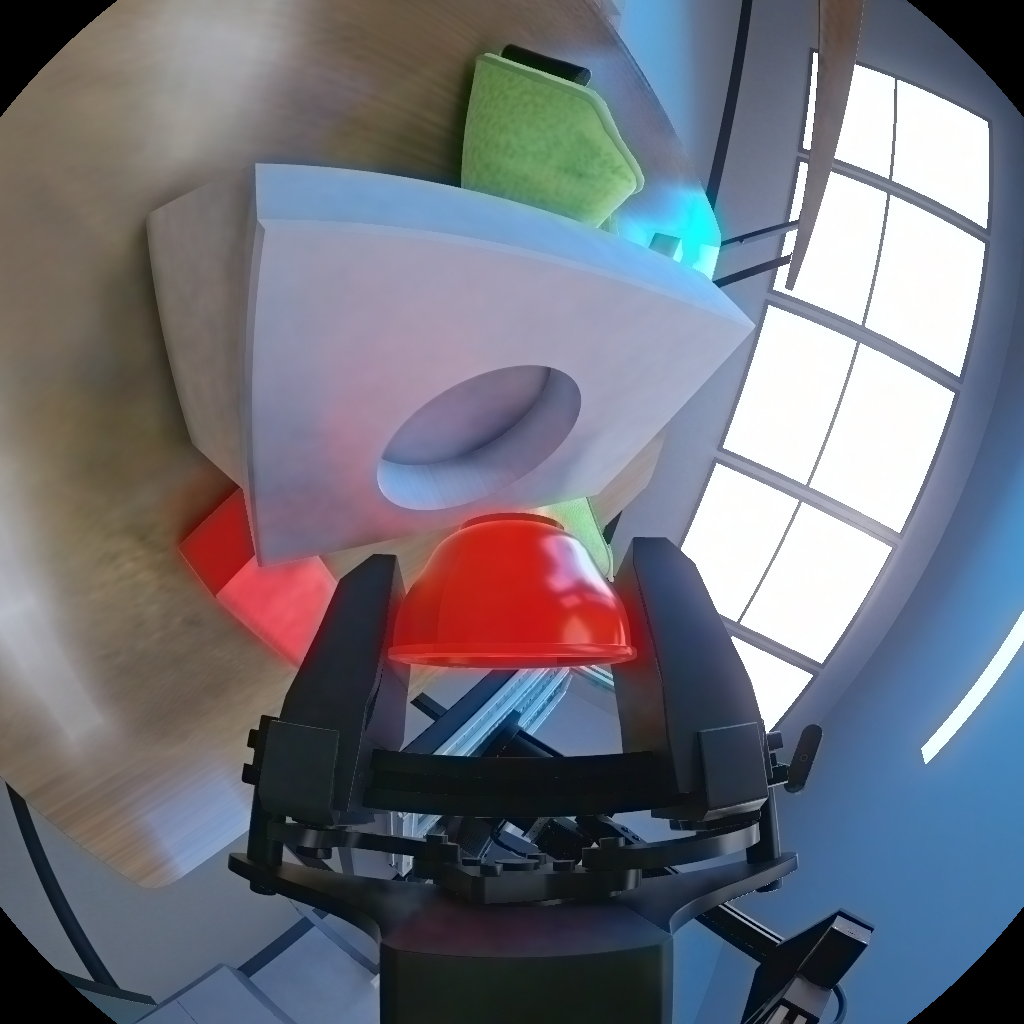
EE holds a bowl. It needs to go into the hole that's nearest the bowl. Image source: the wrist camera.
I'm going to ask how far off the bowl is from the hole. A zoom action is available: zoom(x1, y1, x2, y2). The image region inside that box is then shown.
zoom(270, 310, 810, 850)
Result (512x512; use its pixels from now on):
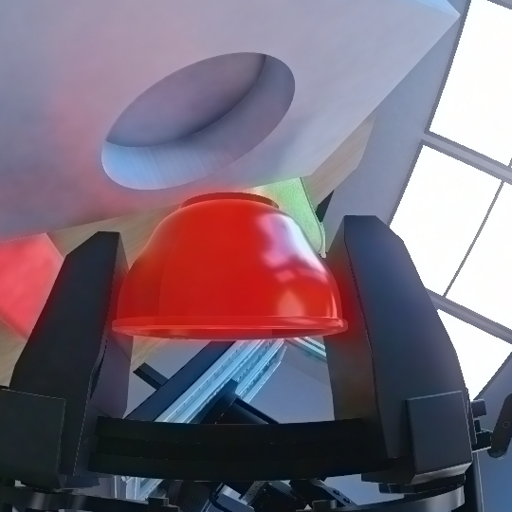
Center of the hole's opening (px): [203, 130]
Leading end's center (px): [229, 211]
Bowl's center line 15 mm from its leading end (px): [229, 279]
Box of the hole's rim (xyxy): [101, 52, 294, 189]
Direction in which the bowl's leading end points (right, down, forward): [0.00, -0.92, 0.38]
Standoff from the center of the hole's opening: 9.7 mm
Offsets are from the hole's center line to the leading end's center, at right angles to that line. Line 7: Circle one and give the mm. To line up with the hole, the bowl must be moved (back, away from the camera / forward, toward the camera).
Forward, toward the camera, 19.4 mm
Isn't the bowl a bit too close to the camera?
No
